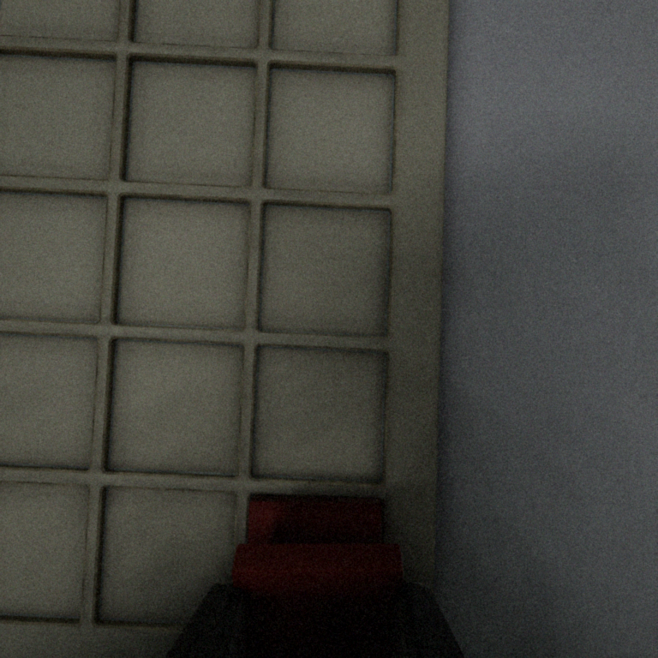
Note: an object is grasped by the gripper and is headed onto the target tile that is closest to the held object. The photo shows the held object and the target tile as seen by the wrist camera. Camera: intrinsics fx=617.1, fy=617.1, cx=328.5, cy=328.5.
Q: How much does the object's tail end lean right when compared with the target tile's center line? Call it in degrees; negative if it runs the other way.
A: 0

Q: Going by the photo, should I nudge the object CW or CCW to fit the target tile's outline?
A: Nudge it 2° CW.

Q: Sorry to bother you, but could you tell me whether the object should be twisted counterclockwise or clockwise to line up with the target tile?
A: Clockwise

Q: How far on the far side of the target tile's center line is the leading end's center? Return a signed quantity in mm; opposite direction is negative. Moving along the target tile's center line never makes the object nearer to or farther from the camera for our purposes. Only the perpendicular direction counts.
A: -1

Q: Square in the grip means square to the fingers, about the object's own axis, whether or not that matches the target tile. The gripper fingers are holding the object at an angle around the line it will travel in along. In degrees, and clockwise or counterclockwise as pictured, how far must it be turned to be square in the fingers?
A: 2 degrees, clockwise

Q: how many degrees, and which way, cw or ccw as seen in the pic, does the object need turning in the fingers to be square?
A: 2° cw

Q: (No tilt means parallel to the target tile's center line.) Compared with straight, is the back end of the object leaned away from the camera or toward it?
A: Away from the camera

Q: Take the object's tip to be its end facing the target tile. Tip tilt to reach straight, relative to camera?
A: 32° away from the camera.

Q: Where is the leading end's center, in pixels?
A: (319, 597)

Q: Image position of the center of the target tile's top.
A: (314, 570)

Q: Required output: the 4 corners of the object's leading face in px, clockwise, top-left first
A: (236, 542), (400, 542), (394, 647), (248, 646)

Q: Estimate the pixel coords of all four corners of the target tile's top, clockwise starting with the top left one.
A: (248, 500), (382, 502), (380, 640), (244, 638)

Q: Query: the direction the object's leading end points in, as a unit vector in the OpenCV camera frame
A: [0.01, -0.48, 0.88]

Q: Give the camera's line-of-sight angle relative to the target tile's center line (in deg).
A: 17°

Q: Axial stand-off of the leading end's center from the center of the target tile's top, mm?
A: 16 mm

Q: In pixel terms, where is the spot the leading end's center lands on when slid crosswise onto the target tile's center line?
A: (312, 601)

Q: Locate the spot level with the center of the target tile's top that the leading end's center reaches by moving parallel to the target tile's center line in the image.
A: (319, 567)

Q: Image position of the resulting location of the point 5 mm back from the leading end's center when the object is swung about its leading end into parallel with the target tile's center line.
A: (319, 609)

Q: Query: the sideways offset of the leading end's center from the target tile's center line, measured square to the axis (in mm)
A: 1 mm
